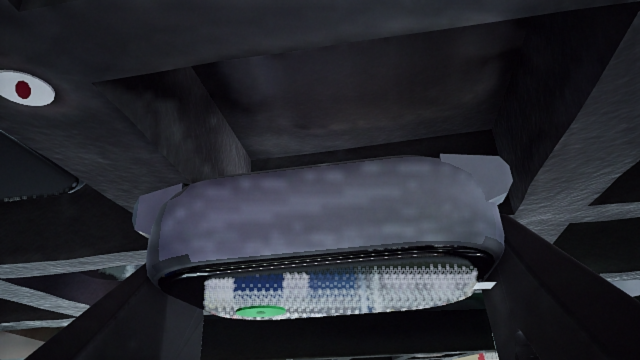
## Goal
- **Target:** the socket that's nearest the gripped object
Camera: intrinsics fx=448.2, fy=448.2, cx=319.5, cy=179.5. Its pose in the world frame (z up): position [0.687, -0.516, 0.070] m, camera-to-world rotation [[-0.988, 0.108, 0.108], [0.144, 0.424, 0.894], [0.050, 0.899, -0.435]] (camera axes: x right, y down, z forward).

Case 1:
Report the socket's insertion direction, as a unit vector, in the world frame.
[0.00, 0.00, -1.00]
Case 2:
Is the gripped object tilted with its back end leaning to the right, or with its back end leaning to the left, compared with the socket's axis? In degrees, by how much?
0.3° left
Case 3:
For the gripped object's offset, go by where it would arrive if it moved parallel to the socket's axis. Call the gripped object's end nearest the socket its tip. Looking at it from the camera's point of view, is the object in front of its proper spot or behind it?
front
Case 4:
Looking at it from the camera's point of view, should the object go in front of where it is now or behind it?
behind
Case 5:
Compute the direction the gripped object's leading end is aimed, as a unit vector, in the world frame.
[-0.01, 0.01, -1.00]
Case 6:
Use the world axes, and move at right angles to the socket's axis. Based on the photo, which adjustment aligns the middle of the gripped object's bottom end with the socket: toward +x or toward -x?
-x
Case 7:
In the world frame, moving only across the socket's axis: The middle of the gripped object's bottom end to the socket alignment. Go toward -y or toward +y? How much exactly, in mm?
1.4 mm +y
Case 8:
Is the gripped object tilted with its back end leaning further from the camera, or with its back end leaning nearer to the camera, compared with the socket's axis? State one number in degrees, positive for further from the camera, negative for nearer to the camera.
-0.3
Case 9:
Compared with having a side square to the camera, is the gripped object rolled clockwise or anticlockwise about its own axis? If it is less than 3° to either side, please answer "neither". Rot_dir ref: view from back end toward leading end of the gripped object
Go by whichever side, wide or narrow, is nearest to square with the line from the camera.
anticlockwise
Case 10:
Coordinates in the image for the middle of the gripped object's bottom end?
(325, 204)
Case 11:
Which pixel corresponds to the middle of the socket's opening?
(368, 168)
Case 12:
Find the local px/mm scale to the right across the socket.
6.2
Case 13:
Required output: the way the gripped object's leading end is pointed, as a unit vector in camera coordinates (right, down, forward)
[-0.04, -0.90, 0.44]
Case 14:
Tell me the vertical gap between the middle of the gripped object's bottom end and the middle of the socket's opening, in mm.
6.0
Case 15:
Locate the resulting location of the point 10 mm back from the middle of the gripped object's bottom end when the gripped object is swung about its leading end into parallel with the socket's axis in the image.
(329, 267)
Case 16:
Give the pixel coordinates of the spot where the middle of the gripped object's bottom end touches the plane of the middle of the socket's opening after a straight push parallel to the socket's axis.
(323, 169)
